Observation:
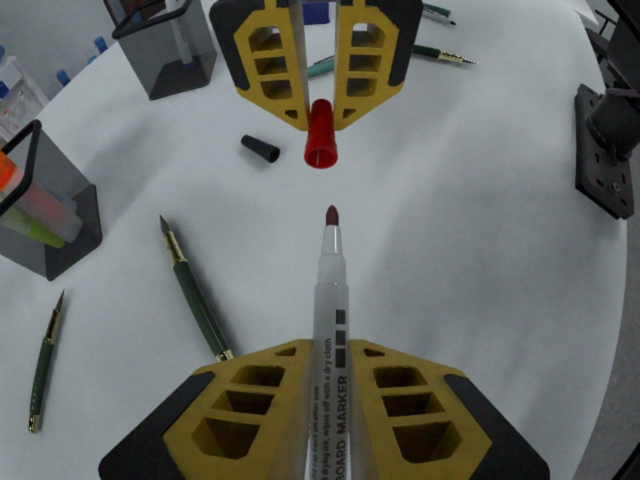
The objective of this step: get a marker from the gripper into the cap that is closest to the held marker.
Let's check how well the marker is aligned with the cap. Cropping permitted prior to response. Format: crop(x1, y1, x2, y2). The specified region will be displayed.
crop(210, 80, 390, 260)
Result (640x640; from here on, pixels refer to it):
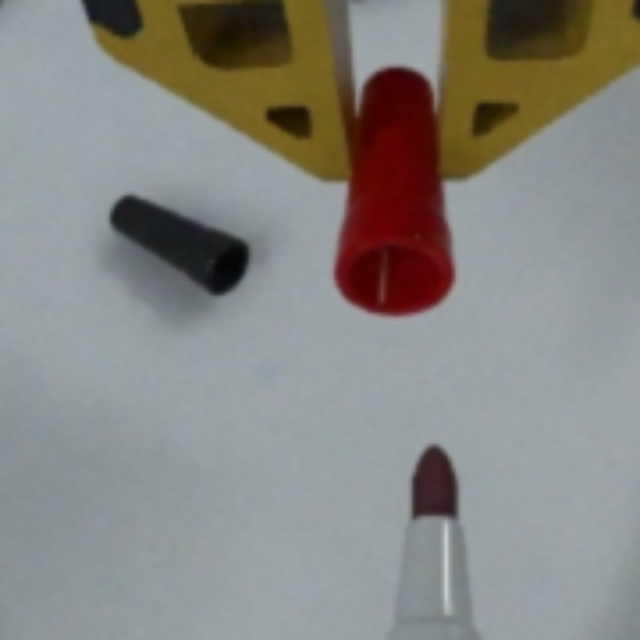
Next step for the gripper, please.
Swing the marker's rear end 6.6° towards the camera, pivoting on its leading end. Move the marker 0.004 m left and 0.002 m away from the camera. Then guide it straight in.
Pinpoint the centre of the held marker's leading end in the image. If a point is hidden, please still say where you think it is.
(434, 446)
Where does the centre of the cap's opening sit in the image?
(394, 278)
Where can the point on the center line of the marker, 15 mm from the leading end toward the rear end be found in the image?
(433, 588)
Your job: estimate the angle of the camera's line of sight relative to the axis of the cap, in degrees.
47.6°
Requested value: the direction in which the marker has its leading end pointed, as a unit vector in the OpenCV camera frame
[0.02, -0.94, 0.35]
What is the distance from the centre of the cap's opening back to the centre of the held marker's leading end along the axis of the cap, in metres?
0.025 m
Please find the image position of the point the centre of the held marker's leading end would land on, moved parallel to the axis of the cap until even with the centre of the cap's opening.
(433, 266)
